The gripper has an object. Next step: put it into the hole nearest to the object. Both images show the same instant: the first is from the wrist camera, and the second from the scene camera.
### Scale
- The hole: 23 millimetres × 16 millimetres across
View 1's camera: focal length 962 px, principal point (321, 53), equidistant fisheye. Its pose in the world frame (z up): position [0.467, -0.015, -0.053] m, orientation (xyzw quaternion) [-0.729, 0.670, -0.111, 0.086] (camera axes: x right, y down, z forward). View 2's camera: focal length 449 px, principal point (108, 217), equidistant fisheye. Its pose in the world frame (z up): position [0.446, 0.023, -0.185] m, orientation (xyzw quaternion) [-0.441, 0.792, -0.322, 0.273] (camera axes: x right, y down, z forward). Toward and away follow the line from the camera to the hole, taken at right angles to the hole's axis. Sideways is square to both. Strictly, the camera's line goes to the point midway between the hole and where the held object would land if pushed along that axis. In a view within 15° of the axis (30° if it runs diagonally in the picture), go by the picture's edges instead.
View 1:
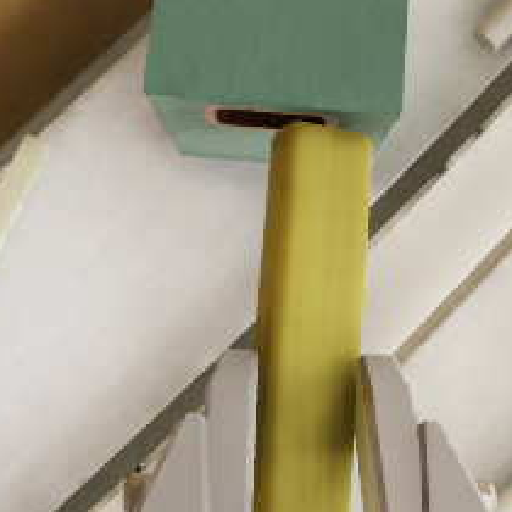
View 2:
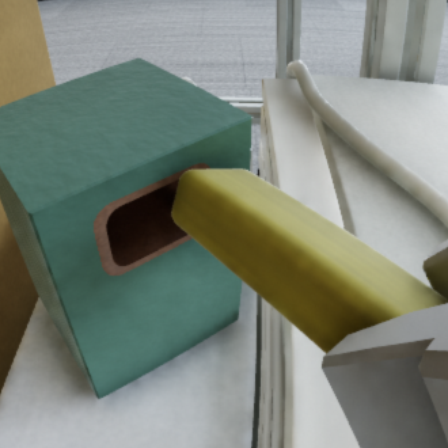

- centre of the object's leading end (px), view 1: (322, 131)
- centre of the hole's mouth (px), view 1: (270, 120)
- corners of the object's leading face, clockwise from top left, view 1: (270, 129), (292, 116), (375, 133), (350, 144)
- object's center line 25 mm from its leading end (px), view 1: (313, 253)
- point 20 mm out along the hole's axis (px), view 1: (261, 217)
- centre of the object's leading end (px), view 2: (206, 191)
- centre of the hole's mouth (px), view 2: (158, 220)
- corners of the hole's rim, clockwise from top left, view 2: (103, 214), (202, 168), (204, 226), (115, 271)
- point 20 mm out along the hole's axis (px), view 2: (218, 280)
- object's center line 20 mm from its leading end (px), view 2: (273, 239)
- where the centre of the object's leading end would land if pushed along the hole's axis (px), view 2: (200, 186)
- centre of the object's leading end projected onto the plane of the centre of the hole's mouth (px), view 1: (323, 121)
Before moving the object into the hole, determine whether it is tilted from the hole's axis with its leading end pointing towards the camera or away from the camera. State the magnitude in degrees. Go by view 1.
5 deg away
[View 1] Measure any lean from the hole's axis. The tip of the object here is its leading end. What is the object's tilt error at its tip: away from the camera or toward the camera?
The tip is off by 5° away from the camera.
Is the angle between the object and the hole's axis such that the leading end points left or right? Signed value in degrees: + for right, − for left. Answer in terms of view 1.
0
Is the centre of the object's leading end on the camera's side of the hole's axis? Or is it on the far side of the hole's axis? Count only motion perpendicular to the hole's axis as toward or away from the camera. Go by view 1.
camera's side
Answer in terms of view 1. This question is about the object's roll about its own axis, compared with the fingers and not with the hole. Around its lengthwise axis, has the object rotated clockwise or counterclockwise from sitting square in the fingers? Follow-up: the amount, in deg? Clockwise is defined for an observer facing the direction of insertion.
21 deg clockwise
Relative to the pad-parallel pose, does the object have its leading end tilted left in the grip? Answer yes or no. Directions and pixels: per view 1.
no
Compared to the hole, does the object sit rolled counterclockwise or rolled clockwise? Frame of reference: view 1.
clockwise
